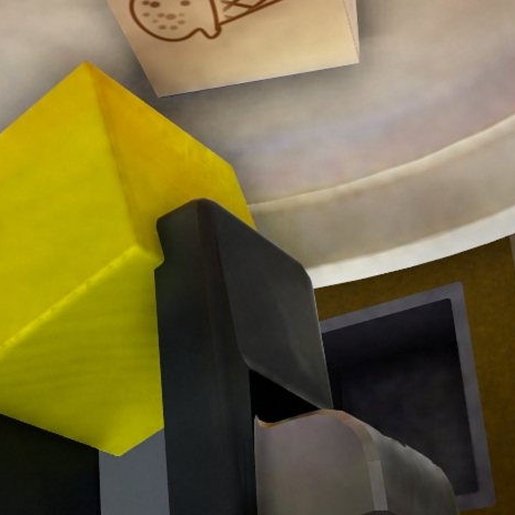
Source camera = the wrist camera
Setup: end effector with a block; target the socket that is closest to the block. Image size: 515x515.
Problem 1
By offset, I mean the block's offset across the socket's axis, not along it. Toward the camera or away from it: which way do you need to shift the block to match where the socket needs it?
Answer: Toward
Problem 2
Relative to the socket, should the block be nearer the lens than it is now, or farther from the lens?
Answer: Nearer
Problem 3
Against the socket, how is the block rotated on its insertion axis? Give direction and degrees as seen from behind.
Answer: Anticlockwise 18.2°
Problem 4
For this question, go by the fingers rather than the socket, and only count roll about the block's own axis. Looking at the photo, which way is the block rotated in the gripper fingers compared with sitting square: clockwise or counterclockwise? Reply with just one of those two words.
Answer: counterclockwise
